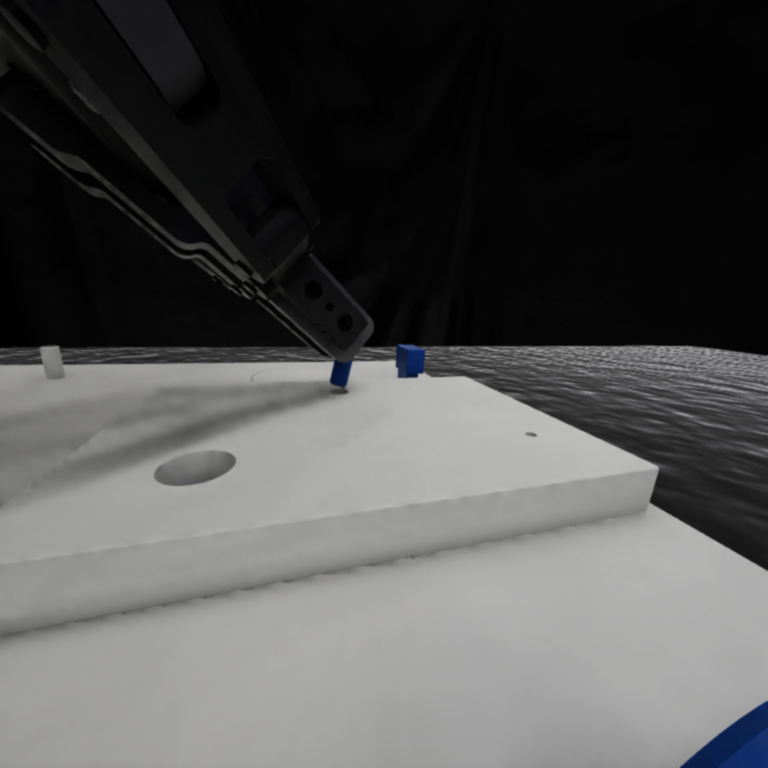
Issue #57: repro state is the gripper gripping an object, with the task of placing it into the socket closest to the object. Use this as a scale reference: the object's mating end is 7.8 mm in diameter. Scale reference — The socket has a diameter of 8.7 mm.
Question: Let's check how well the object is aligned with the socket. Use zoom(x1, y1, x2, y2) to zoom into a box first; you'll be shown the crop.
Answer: zoom(290, 320, 390, 420)
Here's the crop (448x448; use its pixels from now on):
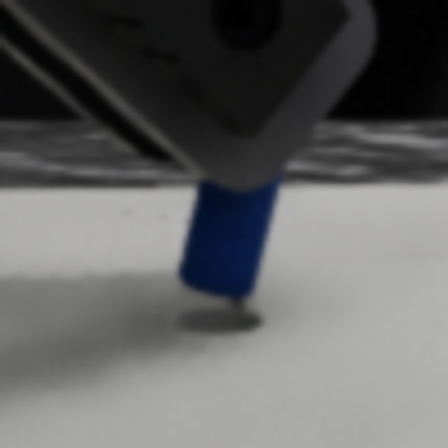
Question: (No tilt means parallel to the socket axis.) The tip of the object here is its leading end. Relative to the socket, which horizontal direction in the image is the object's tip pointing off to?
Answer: Left
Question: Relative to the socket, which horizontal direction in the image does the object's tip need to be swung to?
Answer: Right
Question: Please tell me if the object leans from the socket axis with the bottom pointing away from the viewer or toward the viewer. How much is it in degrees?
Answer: Toward, 2 deg
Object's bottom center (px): (214, 287)
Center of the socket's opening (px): (216, 319)
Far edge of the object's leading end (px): (214, 278)
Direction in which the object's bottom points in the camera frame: [-0.26, 0.95, 0.19]
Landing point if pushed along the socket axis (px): (214, 309)
